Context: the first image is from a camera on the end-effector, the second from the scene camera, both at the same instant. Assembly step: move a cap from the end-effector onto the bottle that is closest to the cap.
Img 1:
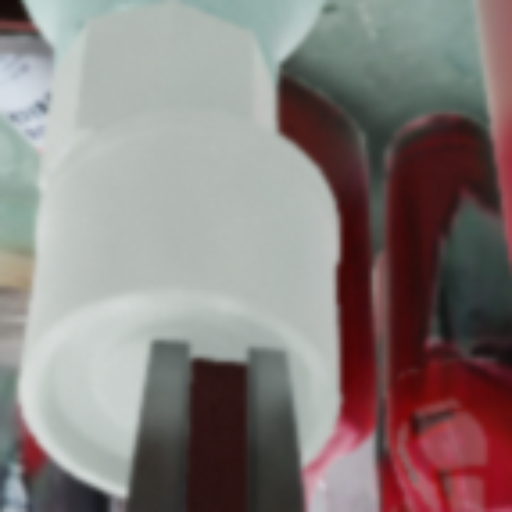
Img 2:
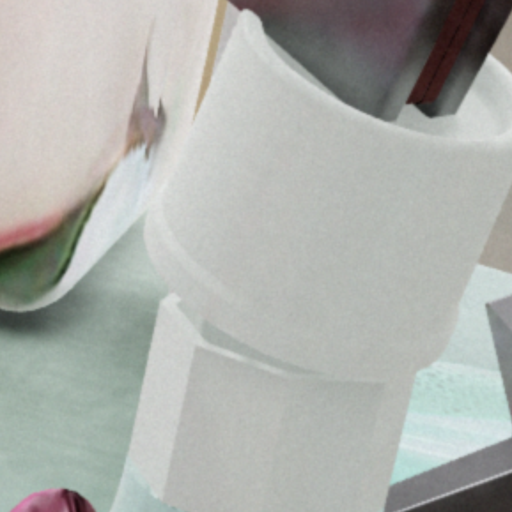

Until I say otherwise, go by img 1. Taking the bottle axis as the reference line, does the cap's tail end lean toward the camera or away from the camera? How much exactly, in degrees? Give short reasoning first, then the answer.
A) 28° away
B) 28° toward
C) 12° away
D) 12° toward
Leading end at (188, 223)
10 mm back along its center line: (185, 289)
If it were straight, that would be at (184, 302)
The difference has a component of 11.9 px toward the camera
At about 5.81 px/mm, that's 11.9 / 5.81 = 2.0 mm
Its tail end leans asin(2.0 / 10) = 12° that way, so its leading end points away from the camera
Answer: D
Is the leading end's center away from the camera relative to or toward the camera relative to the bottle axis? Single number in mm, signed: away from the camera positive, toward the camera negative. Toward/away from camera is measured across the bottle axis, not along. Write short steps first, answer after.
Img 1: leading end at (188, 223), bottle at (157, 194)
Img 2: leading end at (292, 290), bottle at (290, 326)
Let g be the gap along the axis, d the offset away from img 1's camera, and s the offset to the right in img 1
s ≈ 3.4 mm
In img 1 it looks 2.8 mm out along the axis: 0.77 g + 0.63 d - 0.01 s = 2.8
In img 2 it looks -0.6 mm across the axis (right is positive): -0.79 d - 0.61 s = -0.6
Solving: g = 5.2 mm, d = -1.9 mm
Answer: -1.9
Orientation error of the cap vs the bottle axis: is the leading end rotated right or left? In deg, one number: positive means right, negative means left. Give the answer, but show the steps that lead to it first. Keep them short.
Leading end at (188, 223)
10 mm back along its center line: (185, 289)
If it were straight, that would be at (184, 302)
The difference has a component of 0.7 px left
At about 10.08 px/mm, that's 0.7 / 10.08 = 0.1 mm
Its tail end leans asin(0.1 / 10) = 1° that way, so its leading end points right
Answer: 1
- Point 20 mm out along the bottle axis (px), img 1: (147, 350)
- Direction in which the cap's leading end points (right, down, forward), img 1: [0.03, -0.62, 0.78]
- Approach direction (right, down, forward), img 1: [0.03, -0.77, 0.64]
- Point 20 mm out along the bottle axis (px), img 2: (332, 137)
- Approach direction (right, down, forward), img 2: [-0.19, 0.94, 0.30]
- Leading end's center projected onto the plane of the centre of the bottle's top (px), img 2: (281, 339)
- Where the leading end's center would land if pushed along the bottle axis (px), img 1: (190, 185)
